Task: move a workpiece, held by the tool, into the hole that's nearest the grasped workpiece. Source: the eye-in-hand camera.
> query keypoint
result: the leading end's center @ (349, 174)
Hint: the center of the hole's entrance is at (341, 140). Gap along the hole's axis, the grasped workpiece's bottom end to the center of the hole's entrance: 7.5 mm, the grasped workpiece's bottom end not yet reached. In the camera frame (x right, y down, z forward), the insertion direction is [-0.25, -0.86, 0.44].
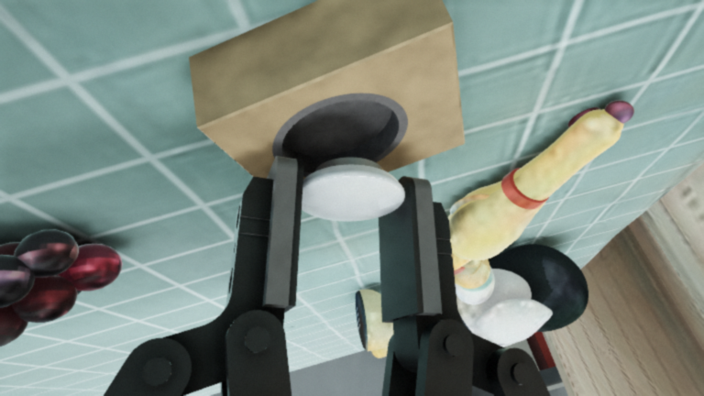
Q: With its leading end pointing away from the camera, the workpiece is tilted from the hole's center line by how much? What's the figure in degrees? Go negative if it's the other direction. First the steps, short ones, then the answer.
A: If it were straight, the workpiece would be seen about 61° from end-on
It's seen about 62° from end-on
Its back end leans 62 - 61 = 1° away from the camera, so its leading end points towards the camera
=> -1

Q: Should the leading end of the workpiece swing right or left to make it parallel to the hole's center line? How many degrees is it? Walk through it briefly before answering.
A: Leading end at (349, 174)
10 mm back along its center line: (349, 208)
If it were straight, that would be at (358, 206)
The difference has a component of 8.6 px left
At about 3.77 px/mm, that's 8.6 / 3.77 = 2.3 mm
Its back end leans asin(2.3 / 10) = 13° that way, so its leading end points right
=> 13° left

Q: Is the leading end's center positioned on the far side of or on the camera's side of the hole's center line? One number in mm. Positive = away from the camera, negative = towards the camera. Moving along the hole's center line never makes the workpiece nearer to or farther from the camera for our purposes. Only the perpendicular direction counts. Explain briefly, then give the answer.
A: Leading end at (349, 174), hole at (341, 140)
Gap along the axis ≈ 7.5 mm
Pushed straight in, it lands at (342, 152)
Its miss has a component of 11.5 px away from the camera
Scale that way ≈ 1.97 px/mm
Offset = 11.5 / 1.97 = 5.8 mm
=> 5.8

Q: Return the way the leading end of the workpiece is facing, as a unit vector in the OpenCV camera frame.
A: [-0.02, -0.91, 0.42]

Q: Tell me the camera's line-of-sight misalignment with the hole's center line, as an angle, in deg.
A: 56

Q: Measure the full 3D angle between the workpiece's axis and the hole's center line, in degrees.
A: 13
